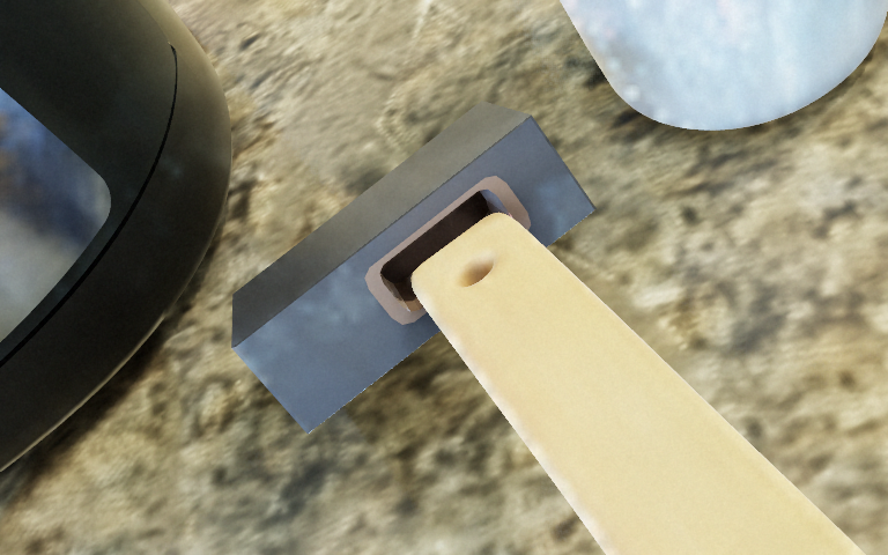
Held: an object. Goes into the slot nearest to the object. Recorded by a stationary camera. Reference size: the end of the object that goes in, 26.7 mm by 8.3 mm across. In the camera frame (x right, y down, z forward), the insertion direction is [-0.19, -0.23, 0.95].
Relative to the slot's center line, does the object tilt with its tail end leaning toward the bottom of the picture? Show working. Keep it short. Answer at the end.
Leading end at [459, 252]
50 mm back along its center line: [543, 347]
If it were straight, that would be at [520, 312]
The difference has a component of 37.3 px toward the bottom of the picture
At about 5.47 px/mm, that's 37.3 / 5.47 = 6.8 mm
Its tail end leans asin(6.8 / 50) = 8° that way, so its leading end points toward the top of the picture
Answer: yes
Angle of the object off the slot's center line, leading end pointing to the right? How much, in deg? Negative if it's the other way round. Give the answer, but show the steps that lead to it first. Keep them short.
Leading end at [459, 252]
50 mm back along its center line: [543, 347]
If it were straight, that would be at [520, 312]
The difference has a component of 25.1 px to the right
At about 5.51 px/mm, that's 25.1 / 5.51 = 4.6 mm
Its tail end leans asin(4.6 / 50) = 5° that way, so its leading end points to the left
Answer: -5
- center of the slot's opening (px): [448, 250]
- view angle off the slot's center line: 17°
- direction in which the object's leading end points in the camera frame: [-0.28, -0.36, 0.89]
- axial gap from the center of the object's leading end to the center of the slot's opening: 4.2 mm
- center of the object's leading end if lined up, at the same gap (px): [452, 254]
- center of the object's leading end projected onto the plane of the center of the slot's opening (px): [455, 248]
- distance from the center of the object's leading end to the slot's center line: 1.7 mm
